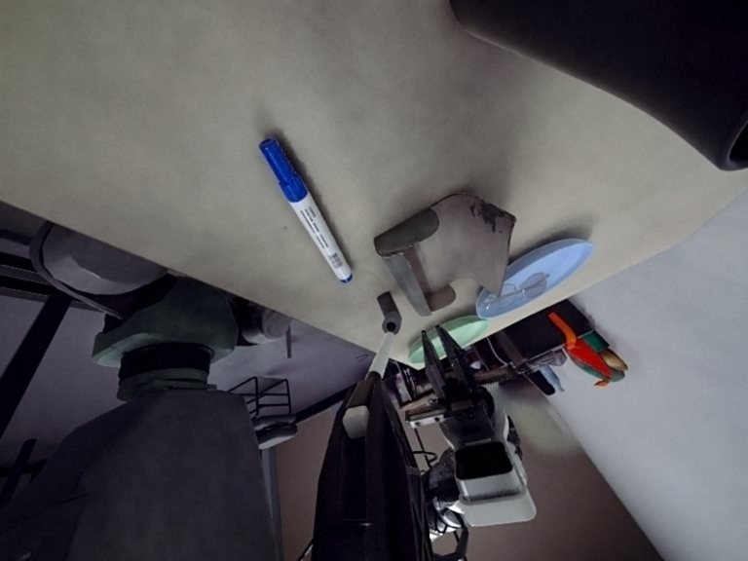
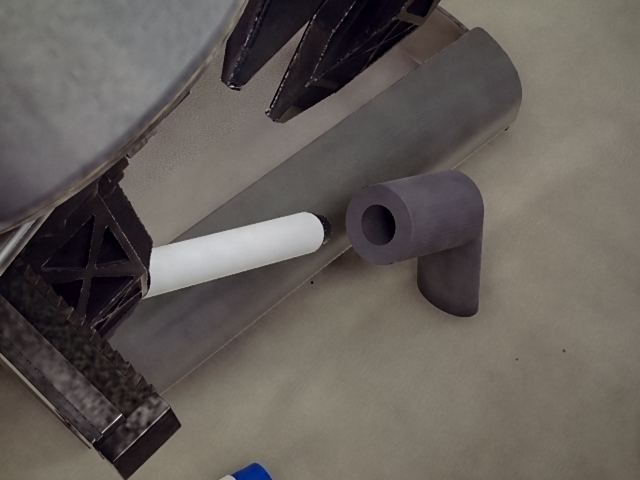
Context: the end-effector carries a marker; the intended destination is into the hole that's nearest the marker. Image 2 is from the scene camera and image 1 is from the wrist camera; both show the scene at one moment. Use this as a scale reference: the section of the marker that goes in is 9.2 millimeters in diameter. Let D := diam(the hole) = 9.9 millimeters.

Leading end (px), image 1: (390, 334)
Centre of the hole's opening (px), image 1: (391, 326)
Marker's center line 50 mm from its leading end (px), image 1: (380, 360)
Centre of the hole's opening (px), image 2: (378, 225)
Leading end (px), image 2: (318, 229)
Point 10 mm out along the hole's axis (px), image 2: (353, 230)
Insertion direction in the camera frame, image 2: [0.59, -0.14, 0.80]
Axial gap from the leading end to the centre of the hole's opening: 23 mm
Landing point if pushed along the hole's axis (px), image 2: (377, 215)
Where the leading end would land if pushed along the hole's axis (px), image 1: (393, 327)

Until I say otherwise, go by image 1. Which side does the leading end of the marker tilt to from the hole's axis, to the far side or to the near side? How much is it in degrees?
Near side, 5°

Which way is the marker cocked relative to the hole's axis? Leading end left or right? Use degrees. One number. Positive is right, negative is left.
+1

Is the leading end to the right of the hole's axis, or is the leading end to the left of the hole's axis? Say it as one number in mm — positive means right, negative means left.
+2
